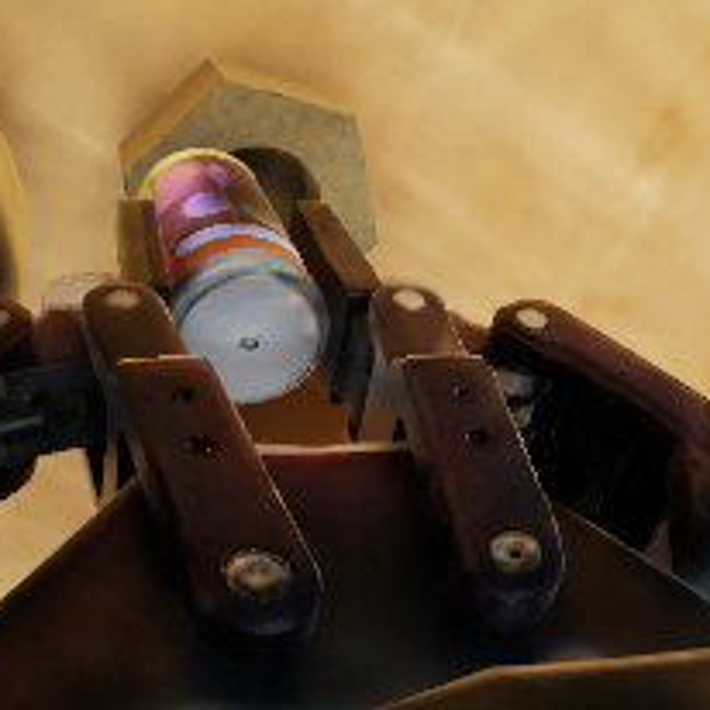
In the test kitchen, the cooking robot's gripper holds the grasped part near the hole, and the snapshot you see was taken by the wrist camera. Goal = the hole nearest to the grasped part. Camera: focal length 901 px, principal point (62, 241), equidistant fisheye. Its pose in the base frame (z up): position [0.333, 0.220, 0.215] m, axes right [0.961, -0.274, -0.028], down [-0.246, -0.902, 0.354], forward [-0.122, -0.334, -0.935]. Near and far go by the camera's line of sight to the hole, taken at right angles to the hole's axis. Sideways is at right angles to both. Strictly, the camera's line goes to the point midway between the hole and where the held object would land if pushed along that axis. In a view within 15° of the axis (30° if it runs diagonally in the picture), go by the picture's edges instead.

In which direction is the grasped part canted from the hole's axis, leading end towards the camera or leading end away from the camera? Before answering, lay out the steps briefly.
If it were straight, the grasped part would be seen about 20° from end-on
It's seen about 25° from end-on
Its back end leans 25 - 20 = 5° away from the camera, so its leading end points towards the camera
Final answer: Towards

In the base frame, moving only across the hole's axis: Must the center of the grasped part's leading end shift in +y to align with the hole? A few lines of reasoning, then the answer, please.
Move right ≈ 10.8 mm, along [0.98, 0.18, 0.00]
Move away from the camera ≈ 7.7 mm, along [0.18, -0.98, 0.00]
y: 10.8 × 0.18 + 7.7 × -0.98 = -5.6 mm
Final answer: No

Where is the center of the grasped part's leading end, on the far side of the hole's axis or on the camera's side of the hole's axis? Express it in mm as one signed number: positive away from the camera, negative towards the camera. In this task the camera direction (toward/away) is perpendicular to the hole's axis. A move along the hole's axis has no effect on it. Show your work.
Leading end at (198, 205), hole at (255, 211)
Gap along the axis ≈ 2.1 mm
Pushed straight in, it lands at (197, 202)
Its miss has a component of 33.0 px towards the camera
Scale that way ≈ 4.26 px/mm
Offset = 33.0 / 4.26 = 7.7 mm
Final answer: -7.7

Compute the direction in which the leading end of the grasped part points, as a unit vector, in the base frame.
[0.02, 0.09, -1.00]

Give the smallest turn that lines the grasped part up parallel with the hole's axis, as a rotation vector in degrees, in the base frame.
[-5, 1, 0]

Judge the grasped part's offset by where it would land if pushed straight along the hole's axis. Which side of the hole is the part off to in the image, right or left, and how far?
Left, 10.8 mm

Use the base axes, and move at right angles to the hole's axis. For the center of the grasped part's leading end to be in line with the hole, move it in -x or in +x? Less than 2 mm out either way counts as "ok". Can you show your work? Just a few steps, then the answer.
Move right ≈ 10.8 mm, along [0.98, 0.18, 0.00]
Move away from the camera ≈ 7.7 mm, along [0.18, -0.98, 0.00]
x: 10.8 × 0.98 + 7.7 × 0.18 = 12.0 mm
Final answer: +x
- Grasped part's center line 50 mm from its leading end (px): (233, 326)
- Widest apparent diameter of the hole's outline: 137 px
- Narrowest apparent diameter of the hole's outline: 126 px
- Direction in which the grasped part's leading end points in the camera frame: [0.02, -0.44, 0.90]
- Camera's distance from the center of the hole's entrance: 20.0 cm
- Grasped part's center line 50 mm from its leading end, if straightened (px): (232, 301)
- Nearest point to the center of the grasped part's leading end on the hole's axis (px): (257, 215)
